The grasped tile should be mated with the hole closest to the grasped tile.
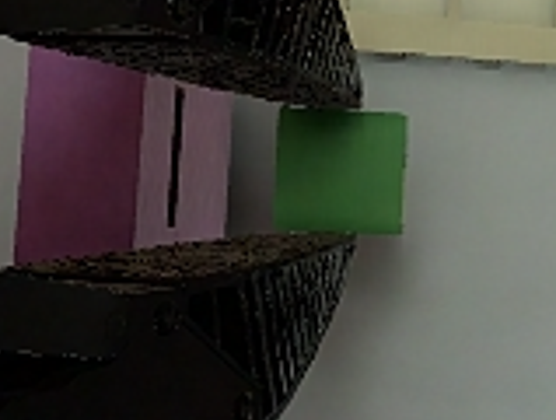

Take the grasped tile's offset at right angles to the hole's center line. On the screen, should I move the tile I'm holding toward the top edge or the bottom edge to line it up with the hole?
top
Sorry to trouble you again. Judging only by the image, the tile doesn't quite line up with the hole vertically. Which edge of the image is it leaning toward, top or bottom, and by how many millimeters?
Bottom, 1.3 mm
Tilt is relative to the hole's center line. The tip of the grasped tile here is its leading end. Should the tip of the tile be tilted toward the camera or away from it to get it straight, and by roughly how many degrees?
Toward the camera, 5°
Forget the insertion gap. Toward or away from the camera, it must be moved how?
Away from the camera
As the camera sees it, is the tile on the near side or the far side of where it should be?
the near side
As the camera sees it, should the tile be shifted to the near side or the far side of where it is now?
the far side
